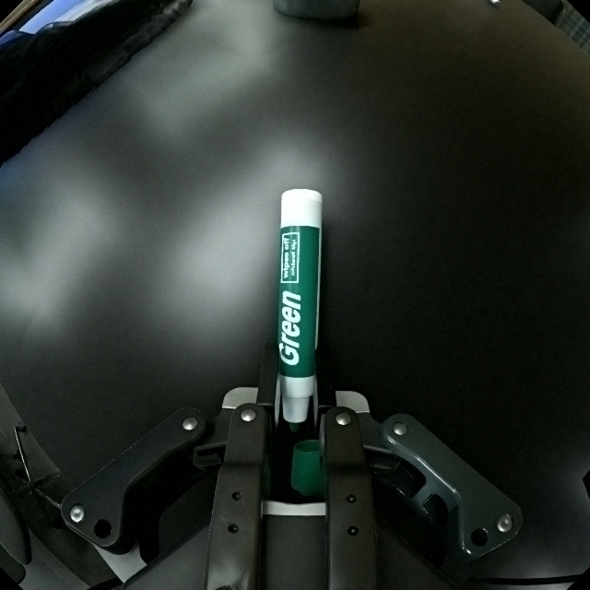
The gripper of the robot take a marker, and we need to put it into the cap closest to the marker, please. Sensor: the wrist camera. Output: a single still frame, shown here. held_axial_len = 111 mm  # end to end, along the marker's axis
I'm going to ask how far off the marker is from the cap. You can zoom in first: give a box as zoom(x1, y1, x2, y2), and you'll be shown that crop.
zoom(220, 350, 350, 480)
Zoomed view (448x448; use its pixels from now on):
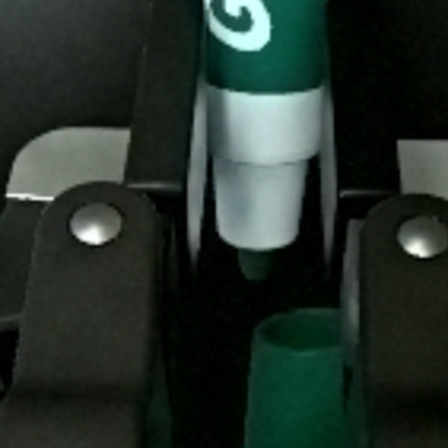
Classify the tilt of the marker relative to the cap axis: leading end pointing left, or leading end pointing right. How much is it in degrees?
left, 4°
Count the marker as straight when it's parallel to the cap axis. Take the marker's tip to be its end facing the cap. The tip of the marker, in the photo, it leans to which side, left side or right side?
left
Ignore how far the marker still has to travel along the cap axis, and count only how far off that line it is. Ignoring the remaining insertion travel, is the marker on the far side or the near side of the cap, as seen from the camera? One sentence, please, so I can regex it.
It is on the far side.
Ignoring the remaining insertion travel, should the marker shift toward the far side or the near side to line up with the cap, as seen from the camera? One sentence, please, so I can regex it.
It should shift toward the near side.
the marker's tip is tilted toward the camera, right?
no
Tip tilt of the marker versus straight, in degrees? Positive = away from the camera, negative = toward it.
+8°
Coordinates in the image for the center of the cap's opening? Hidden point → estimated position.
(311, 328)
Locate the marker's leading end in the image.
(256, 276)
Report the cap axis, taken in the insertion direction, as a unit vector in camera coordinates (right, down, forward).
[0.04, 0.99, -0.12]
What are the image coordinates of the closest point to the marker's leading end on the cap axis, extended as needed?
(309, 283)
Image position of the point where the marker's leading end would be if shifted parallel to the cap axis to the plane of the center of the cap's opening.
(258, 320)
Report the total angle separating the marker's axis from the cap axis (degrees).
9°
